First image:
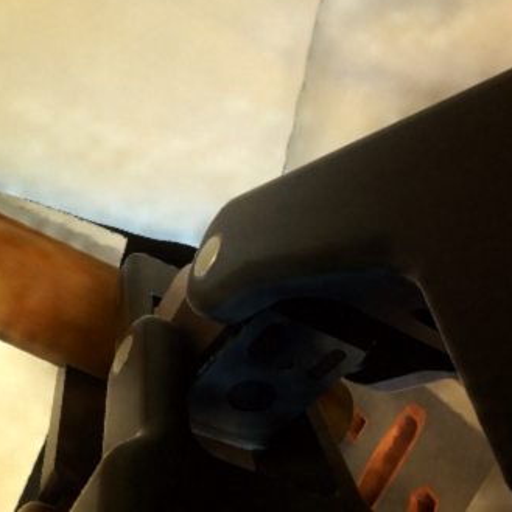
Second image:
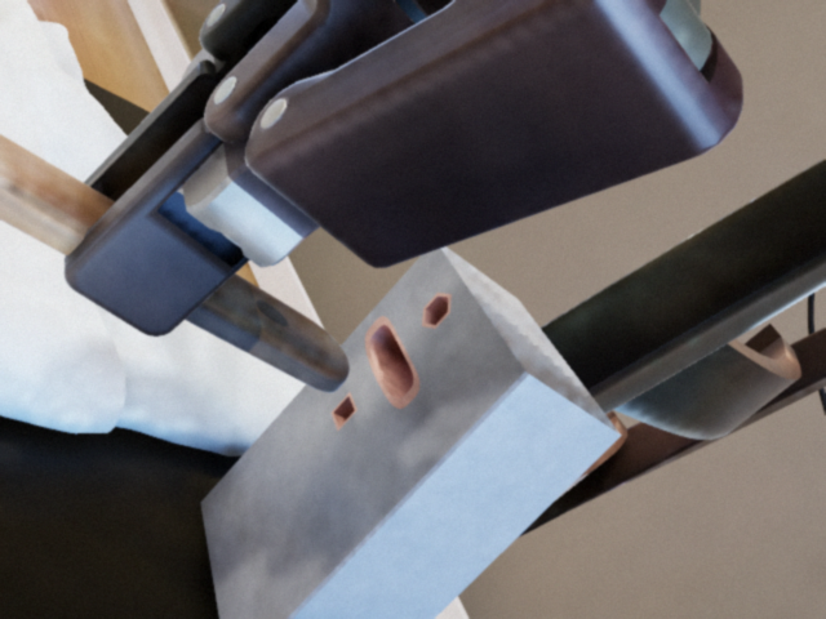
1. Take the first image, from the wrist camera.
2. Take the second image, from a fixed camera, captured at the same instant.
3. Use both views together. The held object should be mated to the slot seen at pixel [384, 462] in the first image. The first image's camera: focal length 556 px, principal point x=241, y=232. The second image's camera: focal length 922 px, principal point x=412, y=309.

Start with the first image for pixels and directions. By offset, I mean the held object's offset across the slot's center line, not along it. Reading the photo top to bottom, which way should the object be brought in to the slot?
Toward the bottom
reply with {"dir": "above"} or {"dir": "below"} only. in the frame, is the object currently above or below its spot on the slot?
{"dir": "above"}
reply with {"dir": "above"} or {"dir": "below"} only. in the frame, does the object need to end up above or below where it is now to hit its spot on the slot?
{"dir": "below"}
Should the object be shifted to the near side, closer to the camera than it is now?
Yes
